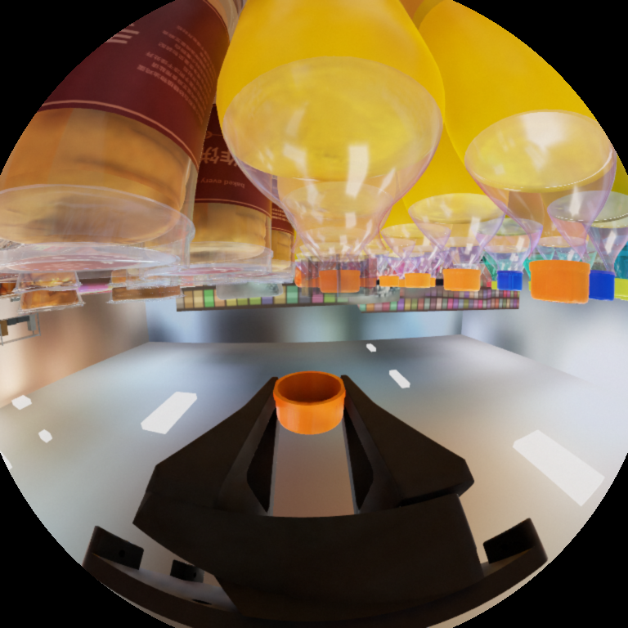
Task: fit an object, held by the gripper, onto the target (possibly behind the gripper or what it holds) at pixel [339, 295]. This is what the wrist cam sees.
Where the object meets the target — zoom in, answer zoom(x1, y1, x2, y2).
zoom(200, 280, 410, 490)
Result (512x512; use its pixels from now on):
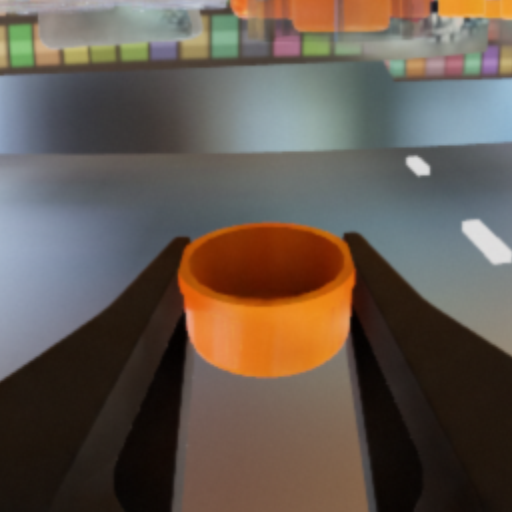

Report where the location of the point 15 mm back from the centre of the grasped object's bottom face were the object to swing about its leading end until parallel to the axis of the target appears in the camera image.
(268, 330)

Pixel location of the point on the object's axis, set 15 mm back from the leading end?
(268, 327)

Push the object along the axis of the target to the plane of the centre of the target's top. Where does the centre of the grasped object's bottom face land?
(260, 35)

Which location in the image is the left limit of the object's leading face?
(178, 257)

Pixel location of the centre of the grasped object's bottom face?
(266, 259)

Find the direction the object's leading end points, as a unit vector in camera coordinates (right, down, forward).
[-0.02, -0.98, -0.19]

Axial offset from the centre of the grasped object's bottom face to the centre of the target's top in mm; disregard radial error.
39 mm

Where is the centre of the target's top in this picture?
(340, 37)

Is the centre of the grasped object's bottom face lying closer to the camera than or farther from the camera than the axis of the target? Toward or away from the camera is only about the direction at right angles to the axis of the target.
farther

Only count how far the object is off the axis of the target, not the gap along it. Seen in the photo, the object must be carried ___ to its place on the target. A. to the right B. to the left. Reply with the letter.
A

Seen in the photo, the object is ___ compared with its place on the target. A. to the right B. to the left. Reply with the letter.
B

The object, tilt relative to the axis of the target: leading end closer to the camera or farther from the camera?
closer
